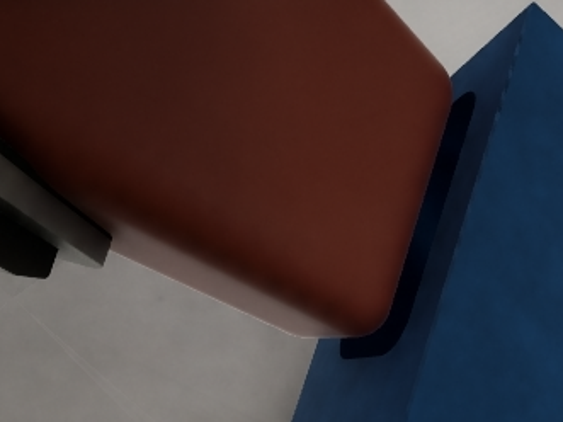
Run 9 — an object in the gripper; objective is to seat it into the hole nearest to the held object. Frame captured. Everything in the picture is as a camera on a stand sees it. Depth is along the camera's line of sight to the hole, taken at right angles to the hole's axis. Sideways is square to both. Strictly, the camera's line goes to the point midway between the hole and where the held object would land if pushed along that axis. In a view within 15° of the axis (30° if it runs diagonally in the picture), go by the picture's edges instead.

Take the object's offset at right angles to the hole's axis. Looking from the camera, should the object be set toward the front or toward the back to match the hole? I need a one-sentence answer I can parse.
It should be set toward the back.

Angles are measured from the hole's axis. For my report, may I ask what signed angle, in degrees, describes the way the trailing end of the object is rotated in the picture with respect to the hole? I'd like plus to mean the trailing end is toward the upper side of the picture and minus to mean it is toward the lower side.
+6°

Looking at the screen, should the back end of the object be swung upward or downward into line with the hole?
downward

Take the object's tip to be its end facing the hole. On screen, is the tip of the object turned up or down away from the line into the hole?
down

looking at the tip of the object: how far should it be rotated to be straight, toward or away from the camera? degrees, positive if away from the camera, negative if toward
-12°
